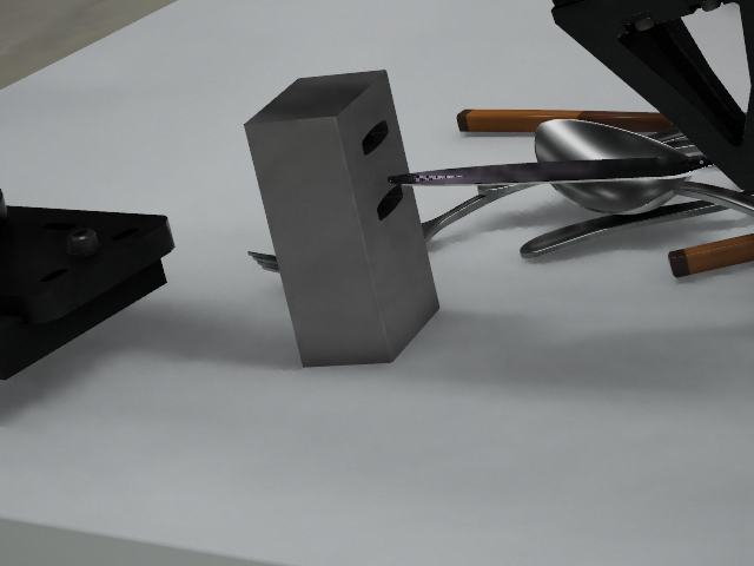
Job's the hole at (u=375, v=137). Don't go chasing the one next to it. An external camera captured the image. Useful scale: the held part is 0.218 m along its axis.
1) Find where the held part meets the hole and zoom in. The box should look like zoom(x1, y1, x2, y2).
zoom(280, 50, 540, 310)
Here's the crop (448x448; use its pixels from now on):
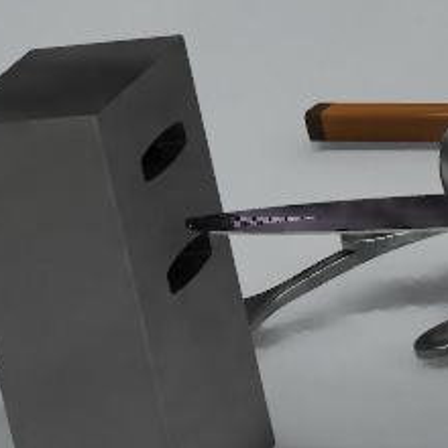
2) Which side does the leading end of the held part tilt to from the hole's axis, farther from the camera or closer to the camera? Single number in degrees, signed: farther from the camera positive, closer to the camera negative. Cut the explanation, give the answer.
-2
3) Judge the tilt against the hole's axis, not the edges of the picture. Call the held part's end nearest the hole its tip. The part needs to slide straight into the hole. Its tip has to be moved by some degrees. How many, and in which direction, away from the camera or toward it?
2 degrees, away from the camera.
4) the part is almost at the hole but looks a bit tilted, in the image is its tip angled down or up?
its tip is angled up.
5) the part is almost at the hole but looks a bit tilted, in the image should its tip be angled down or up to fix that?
its tip should be angled down.
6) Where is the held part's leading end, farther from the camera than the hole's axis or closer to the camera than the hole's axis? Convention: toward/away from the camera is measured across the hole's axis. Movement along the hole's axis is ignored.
Closer
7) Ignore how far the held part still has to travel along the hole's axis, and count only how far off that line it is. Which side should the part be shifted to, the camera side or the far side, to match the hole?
The far side, 6.1 mm.
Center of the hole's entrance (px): [163, 151]
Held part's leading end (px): [184, 222]
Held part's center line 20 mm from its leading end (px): [286, 218]
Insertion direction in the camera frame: [-0.91, 0.06, 0.42]
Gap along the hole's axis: 5.6 mm
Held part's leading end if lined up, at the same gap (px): [191, 148]
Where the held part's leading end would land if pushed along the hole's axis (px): [156, 225]
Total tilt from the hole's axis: 3°
